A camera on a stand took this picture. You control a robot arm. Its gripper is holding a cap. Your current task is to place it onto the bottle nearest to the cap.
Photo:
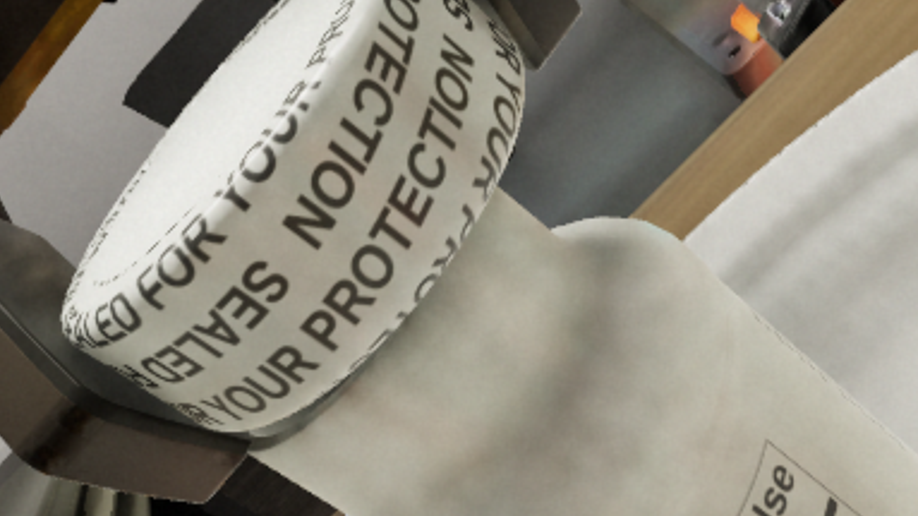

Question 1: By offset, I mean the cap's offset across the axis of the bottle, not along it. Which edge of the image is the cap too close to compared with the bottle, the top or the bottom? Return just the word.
top
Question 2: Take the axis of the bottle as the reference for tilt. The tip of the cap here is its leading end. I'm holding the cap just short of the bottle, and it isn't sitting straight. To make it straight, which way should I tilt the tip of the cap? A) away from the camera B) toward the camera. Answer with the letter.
B
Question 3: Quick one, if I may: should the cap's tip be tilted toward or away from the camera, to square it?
Toward
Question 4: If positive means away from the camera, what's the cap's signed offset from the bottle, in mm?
-7 mm
